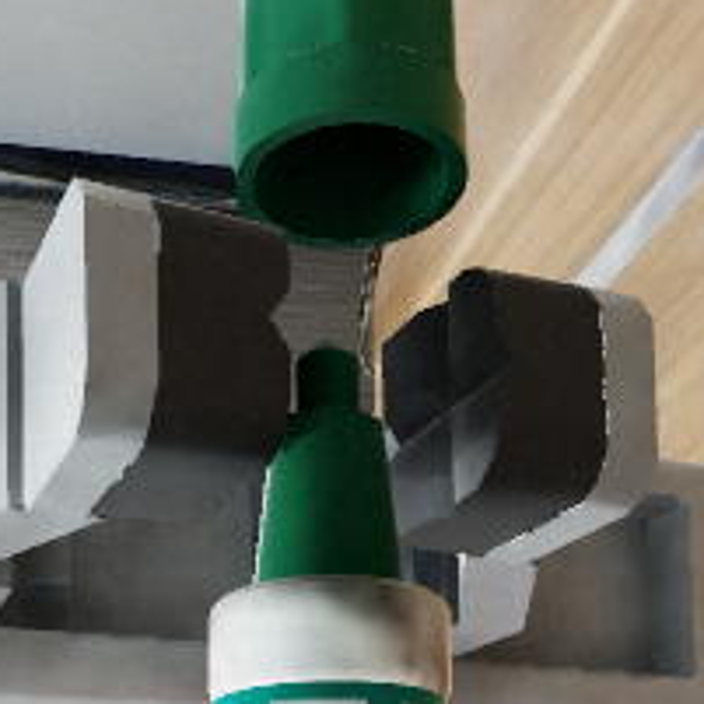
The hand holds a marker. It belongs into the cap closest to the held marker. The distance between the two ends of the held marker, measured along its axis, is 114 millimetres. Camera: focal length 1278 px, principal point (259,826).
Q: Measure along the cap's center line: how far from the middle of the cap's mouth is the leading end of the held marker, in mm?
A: 13 mm
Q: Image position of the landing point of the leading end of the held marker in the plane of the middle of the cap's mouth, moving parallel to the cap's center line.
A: (323,160)
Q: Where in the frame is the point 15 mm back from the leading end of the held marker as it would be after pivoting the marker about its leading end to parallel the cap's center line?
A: (331,539)
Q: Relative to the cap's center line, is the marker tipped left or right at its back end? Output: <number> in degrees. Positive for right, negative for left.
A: -1
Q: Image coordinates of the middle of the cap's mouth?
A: (350,186)
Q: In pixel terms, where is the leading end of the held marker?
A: (327,337)
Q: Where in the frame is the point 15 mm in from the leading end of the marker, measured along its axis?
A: (328,539)
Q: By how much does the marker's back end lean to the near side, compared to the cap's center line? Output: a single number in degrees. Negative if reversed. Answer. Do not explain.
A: 1
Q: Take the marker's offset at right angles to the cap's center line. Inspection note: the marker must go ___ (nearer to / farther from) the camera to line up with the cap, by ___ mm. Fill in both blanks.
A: Farther from, 3 mm
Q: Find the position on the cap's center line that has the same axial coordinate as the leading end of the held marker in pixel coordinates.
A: (354,356)
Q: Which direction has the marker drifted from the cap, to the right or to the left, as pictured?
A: It has drifted to the left.
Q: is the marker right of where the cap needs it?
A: no
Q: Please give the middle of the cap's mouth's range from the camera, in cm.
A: 10.8 cm
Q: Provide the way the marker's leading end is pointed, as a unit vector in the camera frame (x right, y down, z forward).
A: [0.00, -0.99, 0.10]
